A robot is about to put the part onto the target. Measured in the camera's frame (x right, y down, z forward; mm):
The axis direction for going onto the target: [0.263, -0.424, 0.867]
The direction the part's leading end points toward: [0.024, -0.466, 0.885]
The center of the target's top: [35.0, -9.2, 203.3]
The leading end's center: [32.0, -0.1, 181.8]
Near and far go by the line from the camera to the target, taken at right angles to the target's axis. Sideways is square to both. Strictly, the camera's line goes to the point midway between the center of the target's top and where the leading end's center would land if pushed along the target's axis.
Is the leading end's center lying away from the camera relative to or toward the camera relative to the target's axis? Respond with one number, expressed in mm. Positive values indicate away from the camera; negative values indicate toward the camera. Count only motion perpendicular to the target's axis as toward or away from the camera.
-1.8
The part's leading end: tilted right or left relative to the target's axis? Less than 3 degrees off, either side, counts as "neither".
Left
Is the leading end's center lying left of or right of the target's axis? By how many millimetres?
Right, 3.0 mm
